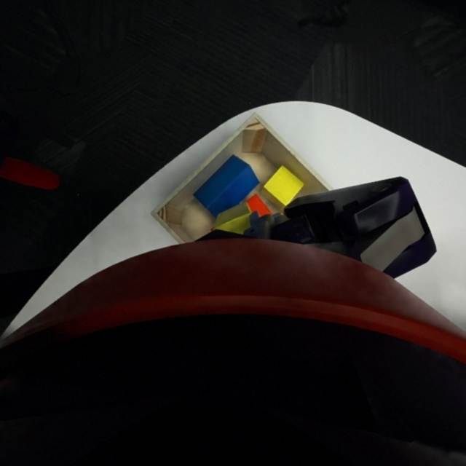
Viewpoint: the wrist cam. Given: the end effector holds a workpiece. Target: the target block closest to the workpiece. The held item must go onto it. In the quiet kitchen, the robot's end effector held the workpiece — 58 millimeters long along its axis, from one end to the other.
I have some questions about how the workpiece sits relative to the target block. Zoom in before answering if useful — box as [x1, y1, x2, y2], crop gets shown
[160, 130, 290, 260]
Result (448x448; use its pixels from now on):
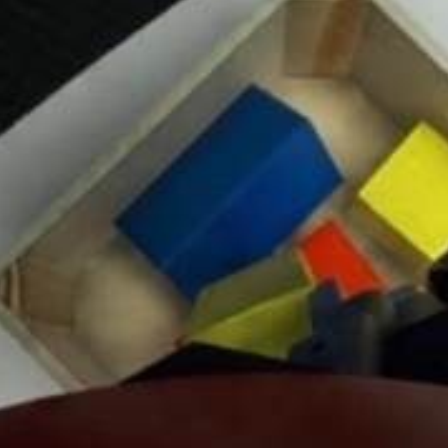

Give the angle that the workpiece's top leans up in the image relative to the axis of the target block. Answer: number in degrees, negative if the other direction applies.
-16

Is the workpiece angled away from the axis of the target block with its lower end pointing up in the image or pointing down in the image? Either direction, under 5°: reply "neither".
up

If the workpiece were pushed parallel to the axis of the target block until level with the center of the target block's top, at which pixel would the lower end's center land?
(271, 320)

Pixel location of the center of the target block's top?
(282, 319)

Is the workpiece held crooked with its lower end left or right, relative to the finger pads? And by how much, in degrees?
1° left

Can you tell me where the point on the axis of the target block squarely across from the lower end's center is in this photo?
(284, 314)

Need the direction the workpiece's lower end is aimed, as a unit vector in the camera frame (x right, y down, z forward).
[0.01, -0.24, 0.97]

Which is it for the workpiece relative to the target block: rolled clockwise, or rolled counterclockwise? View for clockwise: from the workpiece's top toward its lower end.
clockwise

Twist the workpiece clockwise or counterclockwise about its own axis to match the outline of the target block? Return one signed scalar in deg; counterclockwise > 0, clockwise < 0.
+13

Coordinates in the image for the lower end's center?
(271, 315)

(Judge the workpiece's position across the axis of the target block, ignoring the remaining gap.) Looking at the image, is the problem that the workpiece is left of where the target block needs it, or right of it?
It's left of it.

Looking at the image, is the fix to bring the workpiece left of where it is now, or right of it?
The fix is to bring it right.

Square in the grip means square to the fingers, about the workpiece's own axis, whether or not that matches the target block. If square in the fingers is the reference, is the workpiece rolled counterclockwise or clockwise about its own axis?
clockwise

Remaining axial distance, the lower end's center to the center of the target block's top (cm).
Unclear from nearly end-on: probably 0.5 to 3.1 cm. A look from the side would settle it.
